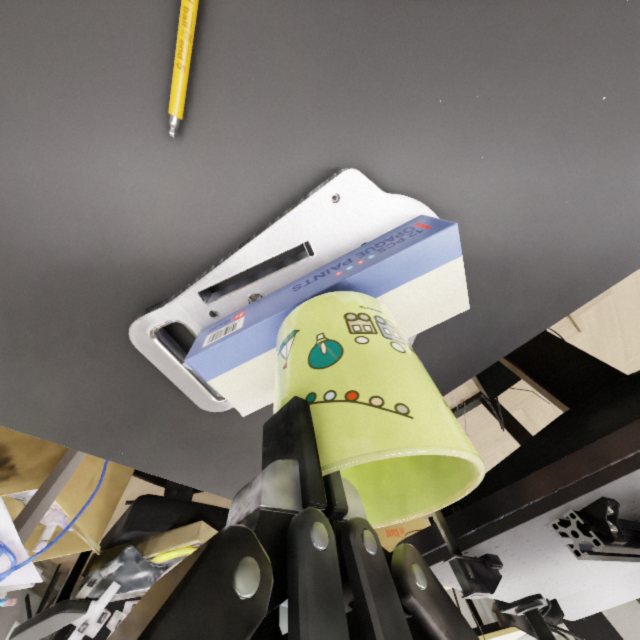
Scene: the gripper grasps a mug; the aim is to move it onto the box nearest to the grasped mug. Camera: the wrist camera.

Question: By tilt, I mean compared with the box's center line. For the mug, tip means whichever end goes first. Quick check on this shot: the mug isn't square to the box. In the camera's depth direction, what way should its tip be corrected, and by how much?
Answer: Away from the camera, 7°

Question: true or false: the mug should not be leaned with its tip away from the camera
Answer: false

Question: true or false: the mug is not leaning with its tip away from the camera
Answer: true

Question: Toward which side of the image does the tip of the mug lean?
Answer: Right

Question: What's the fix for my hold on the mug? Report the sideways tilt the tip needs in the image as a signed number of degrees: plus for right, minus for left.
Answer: -5°
